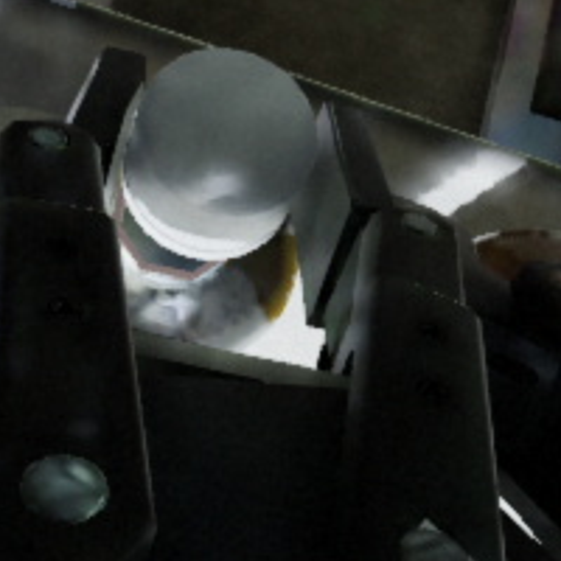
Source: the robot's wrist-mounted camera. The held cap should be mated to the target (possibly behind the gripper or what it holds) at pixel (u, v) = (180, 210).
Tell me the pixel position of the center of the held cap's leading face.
(208, 176)

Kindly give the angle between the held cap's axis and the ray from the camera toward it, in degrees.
25.7 deg

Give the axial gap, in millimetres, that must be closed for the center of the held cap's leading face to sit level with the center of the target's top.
Hard to tell when looking along the axis: roughly 0 to 13 mm. A side view would help.

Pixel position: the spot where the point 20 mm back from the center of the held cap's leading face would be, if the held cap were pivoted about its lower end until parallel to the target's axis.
(217, 157)

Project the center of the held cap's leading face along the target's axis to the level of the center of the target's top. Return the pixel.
(205, 182)

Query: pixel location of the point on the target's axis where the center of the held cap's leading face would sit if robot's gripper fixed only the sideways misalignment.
(182, 205)

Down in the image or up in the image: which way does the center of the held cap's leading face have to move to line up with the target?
Down

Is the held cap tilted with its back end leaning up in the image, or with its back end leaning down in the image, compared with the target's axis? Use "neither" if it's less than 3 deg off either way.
Up

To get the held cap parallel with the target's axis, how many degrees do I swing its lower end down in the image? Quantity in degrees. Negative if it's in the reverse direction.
-14.3

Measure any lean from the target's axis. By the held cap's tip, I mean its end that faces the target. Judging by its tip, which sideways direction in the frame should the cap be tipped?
Right

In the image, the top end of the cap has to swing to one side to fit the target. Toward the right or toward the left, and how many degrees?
Toward the left, 6.9°
